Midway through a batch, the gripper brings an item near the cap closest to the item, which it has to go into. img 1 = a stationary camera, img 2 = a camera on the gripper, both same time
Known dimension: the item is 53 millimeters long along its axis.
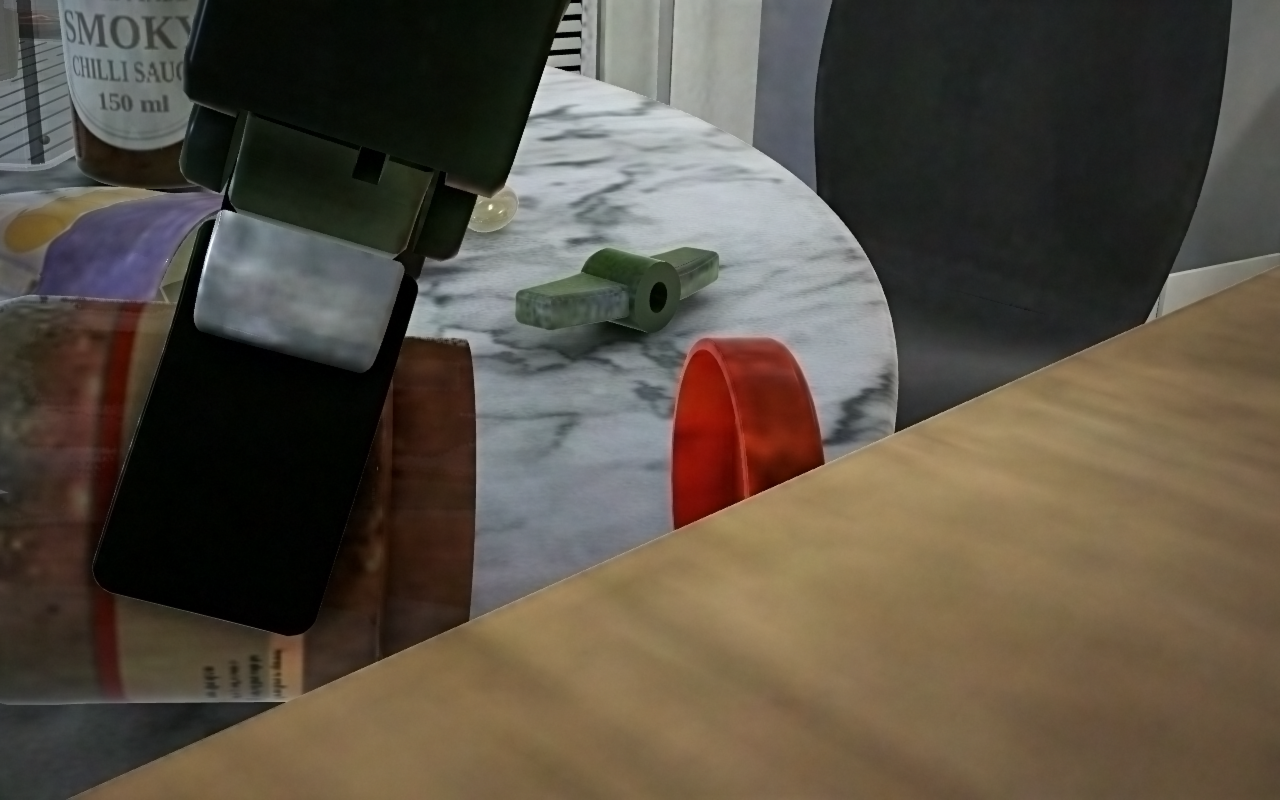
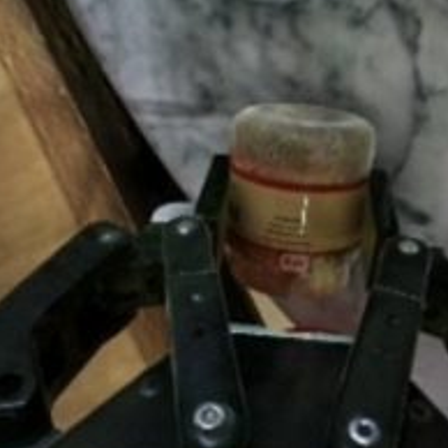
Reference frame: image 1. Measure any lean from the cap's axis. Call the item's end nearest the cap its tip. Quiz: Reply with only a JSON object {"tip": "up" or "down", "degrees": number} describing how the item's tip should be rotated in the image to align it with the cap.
{"tip": "up", "degrees": 3}

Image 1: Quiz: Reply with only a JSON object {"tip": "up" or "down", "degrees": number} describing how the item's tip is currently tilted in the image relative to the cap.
{"tip": "down", "degrees": 3}

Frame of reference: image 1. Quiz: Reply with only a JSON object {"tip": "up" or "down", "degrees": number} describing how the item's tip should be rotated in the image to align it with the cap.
{"tip": "up", "degrees": 3}

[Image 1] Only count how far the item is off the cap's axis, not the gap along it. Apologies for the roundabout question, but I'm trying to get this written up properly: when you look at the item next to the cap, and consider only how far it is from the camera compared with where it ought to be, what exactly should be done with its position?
Move it farther from the camera

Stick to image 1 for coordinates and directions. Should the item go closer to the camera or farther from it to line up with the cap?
Farther
